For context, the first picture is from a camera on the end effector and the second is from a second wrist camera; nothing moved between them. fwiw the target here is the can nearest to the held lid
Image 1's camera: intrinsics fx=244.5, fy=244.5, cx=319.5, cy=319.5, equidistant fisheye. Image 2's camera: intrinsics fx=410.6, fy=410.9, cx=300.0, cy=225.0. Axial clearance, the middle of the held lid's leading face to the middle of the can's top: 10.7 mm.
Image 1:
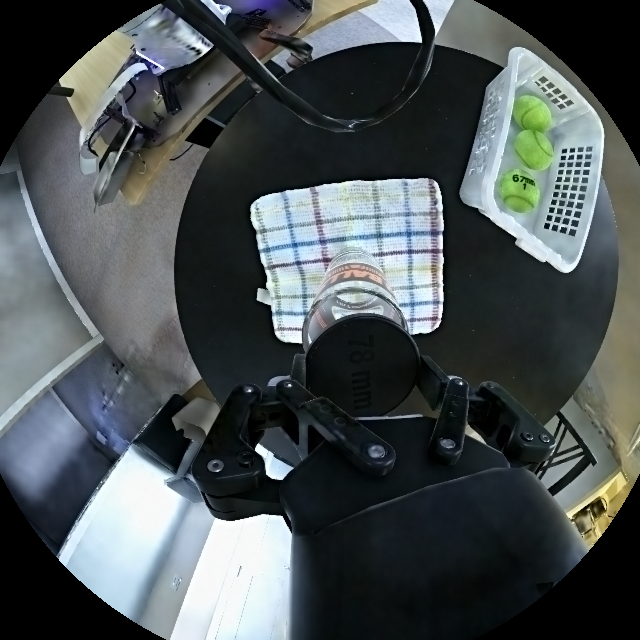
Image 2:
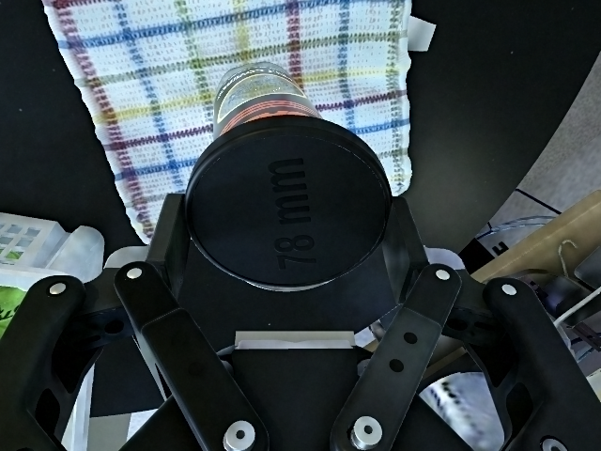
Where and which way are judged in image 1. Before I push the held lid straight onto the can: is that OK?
No. Swing the held lid's tail end 9° left and 9° farther from the camera, pivoting on its leading end. Shift the held lid 4.0 mm left and 16.7 mm closer to the camera. Then slide it straight on.
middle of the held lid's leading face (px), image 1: [361, 369]
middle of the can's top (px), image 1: [355, 340]
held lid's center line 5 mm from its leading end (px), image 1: [363, 372]
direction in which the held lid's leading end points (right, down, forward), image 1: [-0.01, -0.26, 0.96]
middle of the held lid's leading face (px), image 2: [289, 206]
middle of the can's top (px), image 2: [298, 226]
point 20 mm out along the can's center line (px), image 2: [306, 252]
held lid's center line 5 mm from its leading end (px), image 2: [289, 214]
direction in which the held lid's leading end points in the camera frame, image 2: [-0.04, -0.66, 0.75]
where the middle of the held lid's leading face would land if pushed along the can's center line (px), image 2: [285, 194]
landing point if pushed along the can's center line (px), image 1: [361, 360]

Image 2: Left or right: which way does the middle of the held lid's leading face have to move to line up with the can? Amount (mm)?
right, 1.0 mm

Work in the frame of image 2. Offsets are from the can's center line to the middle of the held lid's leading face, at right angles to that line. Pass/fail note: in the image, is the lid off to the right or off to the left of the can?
Off to the left
